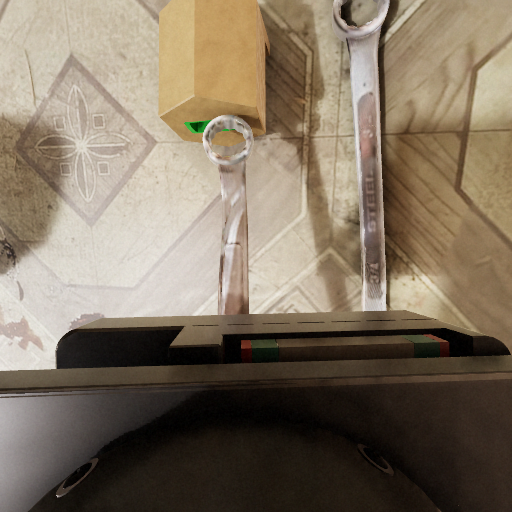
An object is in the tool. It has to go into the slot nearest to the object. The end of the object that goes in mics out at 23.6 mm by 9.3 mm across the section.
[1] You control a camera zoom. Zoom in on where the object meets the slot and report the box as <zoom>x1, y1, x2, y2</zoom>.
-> <zoom>110, 40, 370, 300</zoom>
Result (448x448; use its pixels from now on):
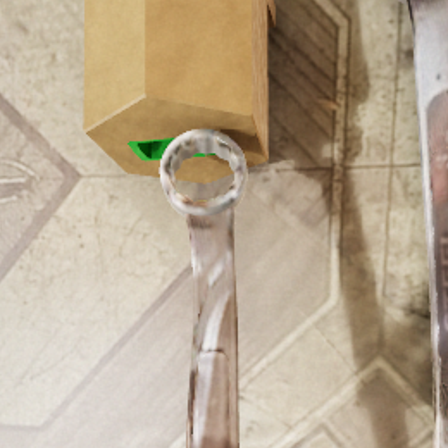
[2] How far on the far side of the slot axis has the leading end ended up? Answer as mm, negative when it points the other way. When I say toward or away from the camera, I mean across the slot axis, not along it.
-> -10
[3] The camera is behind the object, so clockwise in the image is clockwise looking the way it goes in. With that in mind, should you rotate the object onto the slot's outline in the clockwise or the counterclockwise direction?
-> Rotate it in the counterclockwise direction.
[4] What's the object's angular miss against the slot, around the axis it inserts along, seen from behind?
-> 12 degrees clockwise
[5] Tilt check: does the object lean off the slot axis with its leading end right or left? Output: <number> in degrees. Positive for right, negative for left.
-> 0
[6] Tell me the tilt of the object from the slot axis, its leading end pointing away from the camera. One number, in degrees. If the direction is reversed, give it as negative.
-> 3
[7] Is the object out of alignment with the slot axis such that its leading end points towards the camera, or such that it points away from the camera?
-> Away
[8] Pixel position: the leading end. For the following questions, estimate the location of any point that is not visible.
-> (204, 135)
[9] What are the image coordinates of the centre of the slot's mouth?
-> (181, 147)
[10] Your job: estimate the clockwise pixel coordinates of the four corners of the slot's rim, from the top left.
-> (134, 143), (217, 135), (226, 152), (148, 159)
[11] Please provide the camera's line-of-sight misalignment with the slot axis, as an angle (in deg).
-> 65°
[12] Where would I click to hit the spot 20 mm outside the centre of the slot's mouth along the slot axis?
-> (181, 215)
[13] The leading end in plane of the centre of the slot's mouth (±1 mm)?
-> Yes
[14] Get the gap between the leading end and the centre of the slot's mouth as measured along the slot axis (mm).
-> 1 mm
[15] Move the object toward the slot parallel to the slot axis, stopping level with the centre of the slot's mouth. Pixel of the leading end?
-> (204, 132)
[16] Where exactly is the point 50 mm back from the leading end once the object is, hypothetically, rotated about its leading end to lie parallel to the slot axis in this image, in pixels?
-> (204, 316)
